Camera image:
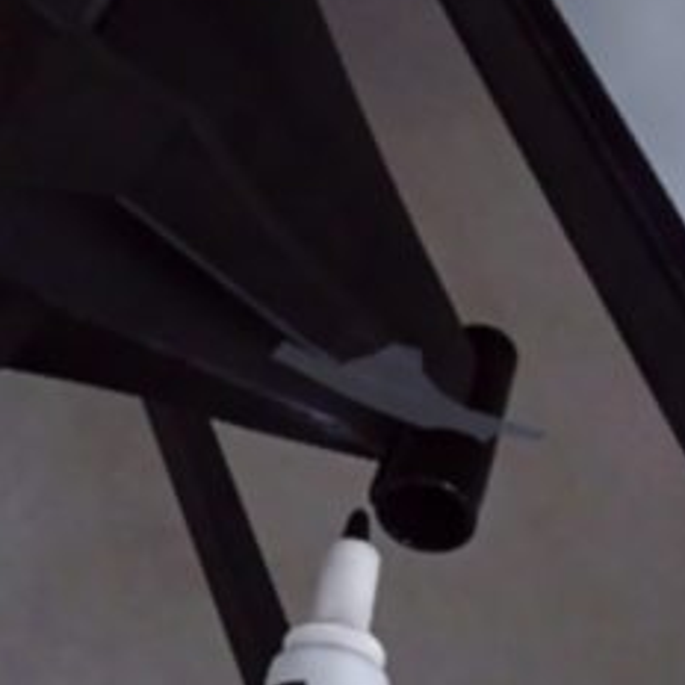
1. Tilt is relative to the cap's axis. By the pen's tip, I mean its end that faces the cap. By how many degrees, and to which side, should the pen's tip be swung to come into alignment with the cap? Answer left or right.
8 degrees, right

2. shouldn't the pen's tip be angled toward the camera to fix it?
no

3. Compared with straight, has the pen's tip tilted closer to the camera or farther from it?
Closer to the camera.

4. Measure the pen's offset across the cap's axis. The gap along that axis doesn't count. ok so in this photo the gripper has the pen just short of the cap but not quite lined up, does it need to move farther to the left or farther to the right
farther to the right
